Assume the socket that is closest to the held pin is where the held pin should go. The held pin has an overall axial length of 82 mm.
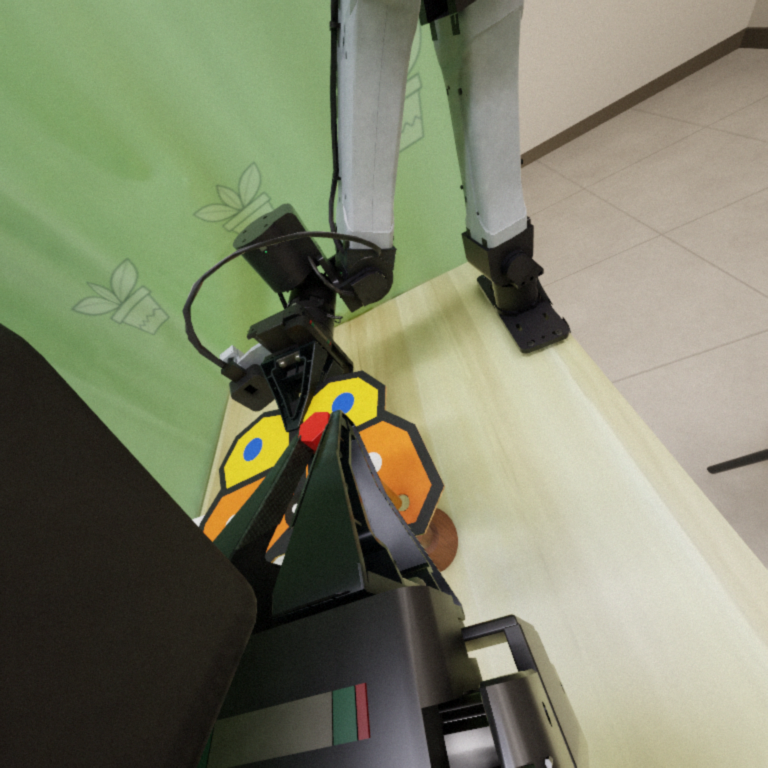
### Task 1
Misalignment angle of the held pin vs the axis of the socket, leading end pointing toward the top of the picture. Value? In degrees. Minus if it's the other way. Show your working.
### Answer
Leading end at x=397, y=504
50 mm back along its center line: x=352, y=463
If it were straight, that would be at x=355, y=482
The difference has a component of 16.3 px toward the top of the picture
At about 2.19 px/mm, that's 16.3 / 2.19 = 7.4 mm
Its rear end leans asin(7.4 / 50) = 9° that way, so its leading end points toward the bottom of the picture
Answer: -9
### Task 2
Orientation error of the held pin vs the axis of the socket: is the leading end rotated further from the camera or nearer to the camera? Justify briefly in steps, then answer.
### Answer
If it were straight, the held pin would be seen about 26° from end-on
It's seen about 35° from end-on
Its rear end leans 35 - 26 = 9° further from the camera, so its leading end points nearer to the camera
Answer: nearer
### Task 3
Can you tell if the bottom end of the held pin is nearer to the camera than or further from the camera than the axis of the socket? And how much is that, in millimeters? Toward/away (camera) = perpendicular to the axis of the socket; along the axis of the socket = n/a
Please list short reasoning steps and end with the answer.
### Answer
Leading end at x=397, y=504, socket at x=401, y=502
Gap along the axis ≈ 3.8 mm
Pushed straight in, it lands at x=399, y=505
Its miss has a component of 0.6 px further from the camera
Scale that way ≈ 1.54 px/mm
Offset = 0.6 / 1.54 = 0.4 mm
Answer: 0.4 mm further
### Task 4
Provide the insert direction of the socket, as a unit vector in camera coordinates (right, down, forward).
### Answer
[0.43, 0.52, 0.74]
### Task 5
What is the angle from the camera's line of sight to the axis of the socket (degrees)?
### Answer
25
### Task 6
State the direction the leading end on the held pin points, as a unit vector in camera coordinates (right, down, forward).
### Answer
[0.46, 0.66, 0.59]
